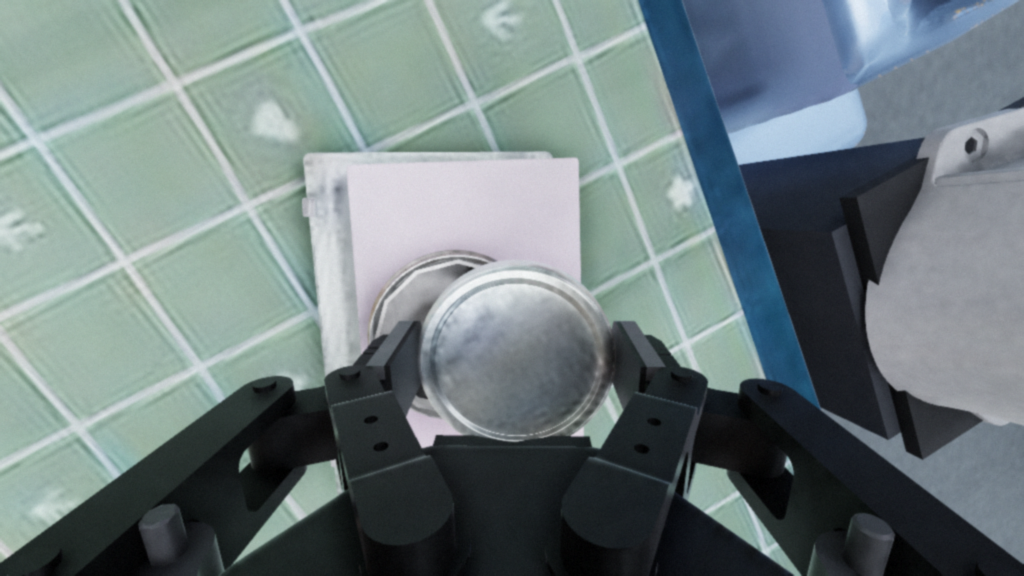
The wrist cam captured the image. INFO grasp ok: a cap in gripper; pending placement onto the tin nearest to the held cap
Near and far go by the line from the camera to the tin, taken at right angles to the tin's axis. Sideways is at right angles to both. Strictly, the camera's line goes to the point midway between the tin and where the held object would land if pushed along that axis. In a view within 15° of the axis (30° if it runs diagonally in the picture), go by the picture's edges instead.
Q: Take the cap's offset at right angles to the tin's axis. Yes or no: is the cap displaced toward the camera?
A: No
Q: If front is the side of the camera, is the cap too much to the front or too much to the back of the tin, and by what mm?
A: Too much to the back, 9.7 mm.
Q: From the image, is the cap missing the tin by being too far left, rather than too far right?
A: No
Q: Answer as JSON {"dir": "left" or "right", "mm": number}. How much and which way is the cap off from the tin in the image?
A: {"dir": "right", "mm": 16.7}
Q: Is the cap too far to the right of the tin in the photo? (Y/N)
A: Y
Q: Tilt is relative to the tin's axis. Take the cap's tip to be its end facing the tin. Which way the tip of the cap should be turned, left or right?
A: It should be turned to the left.
